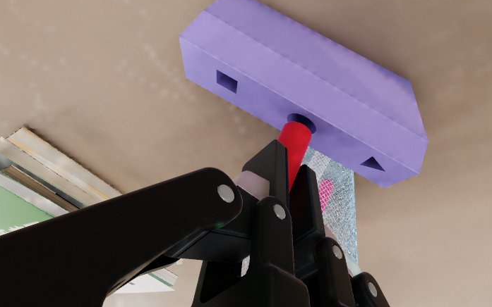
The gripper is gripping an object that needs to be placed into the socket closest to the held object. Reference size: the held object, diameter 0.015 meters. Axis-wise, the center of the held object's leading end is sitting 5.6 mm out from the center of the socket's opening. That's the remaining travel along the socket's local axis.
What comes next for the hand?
Swing the object's rear end 3° to the left and 7° away from the viewer, pivoting on its leading end. Shift the object 2 mm away from the viewer. Then guide it straight in.
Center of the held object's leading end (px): x=298, y=130
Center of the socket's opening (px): x=301, y=124
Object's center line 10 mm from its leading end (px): x=291, y=146
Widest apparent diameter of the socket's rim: 32 px
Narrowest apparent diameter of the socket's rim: 16 px
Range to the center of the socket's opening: 14.3 cm
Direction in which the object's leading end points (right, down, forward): [0.32, -0.78, 0.53]
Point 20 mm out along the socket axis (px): x=284, y=155
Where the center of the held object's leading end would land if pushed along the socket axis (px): x=302, y=122
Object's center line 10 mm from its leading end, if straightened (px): x=289, y=146
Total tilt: 7°
